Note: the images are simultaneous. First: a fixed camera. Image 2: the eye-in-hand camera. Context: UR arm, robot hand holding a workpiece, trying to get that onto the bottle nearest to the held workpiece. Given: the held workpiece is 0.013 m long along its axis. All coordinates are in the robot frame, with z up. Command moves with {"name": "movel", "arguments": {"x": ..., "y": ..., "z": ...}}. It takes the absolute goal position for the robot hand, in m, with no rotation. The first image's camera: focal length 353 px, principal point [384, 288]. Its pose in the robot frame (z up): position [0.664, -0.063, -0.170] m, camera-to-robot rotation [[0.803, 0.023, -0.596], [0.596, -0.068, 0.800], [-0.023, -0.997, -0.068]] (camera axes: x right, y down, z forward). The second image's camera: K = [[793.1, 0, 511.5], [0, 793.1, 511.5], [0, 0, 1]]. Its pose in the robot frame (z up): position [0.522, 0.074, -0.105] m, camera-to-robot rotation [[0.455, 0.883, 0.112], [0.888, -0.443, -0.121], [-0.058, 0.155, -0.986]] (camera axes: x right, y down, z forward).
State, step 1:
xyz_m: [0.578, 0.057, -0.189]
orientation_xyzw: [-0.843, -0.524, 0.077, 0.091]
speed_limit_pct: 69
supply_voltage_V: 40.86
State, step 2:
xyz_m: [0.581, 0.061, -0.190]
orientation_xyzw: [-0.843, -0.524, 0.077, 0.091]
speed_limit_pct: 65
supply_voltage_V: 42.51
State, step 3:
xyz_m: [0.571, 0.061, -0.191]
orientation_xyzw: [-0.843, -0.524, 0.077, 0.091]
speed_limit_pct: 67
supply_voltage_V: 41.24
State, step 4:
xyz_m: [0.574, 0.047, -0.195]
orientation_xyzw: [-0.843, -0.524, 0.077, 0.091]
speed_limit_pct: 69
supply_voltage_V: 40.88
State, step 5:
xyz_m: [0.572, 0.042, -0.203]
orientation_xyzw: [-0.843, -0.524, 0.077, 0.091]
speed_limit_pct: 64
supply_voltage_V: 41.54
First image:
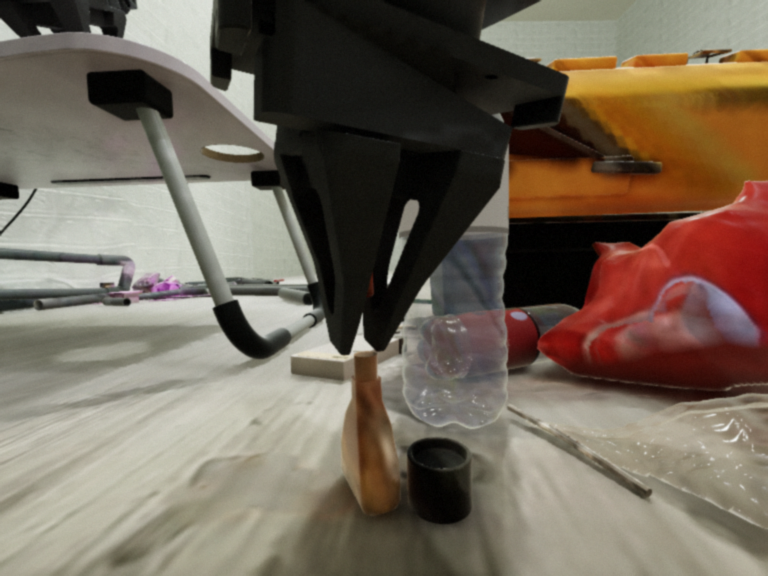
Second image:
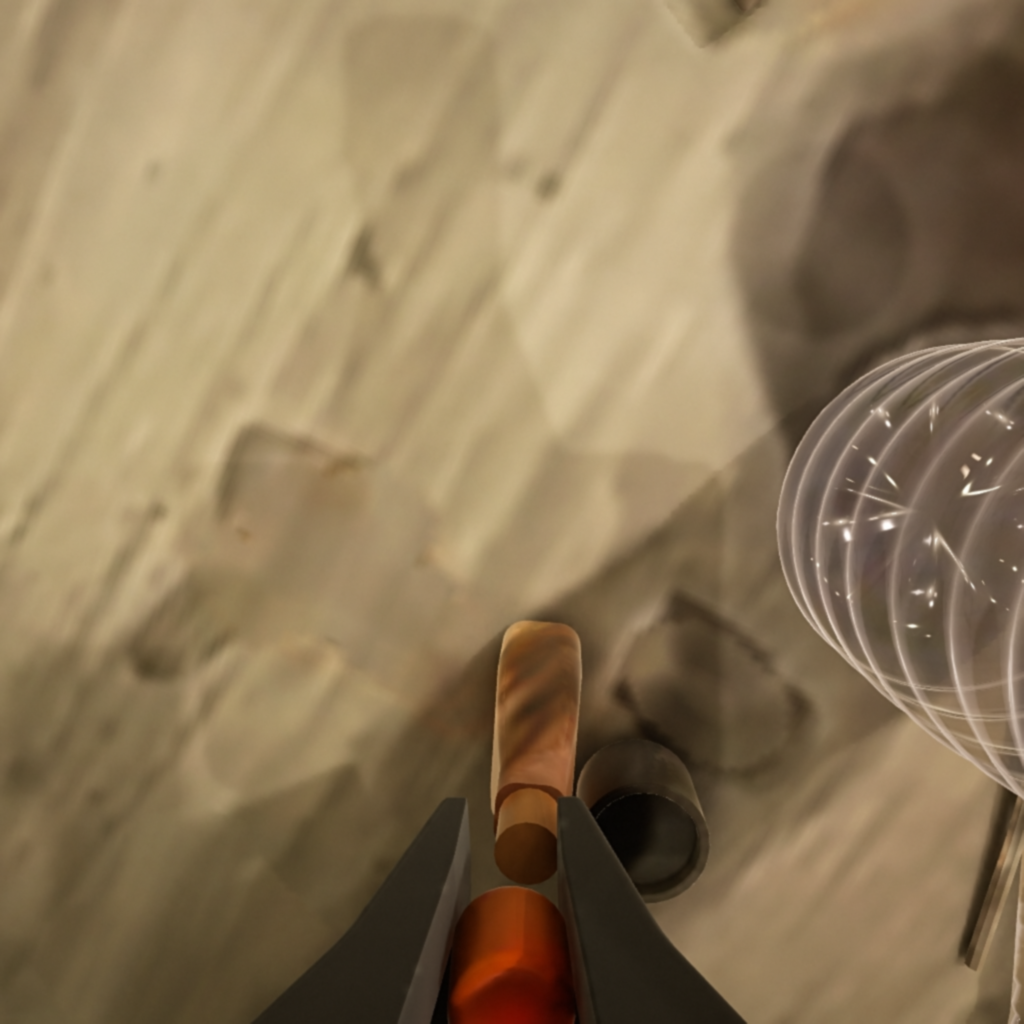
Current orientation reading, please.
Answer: [-0.843, -0.524, 0.077, 0.091]
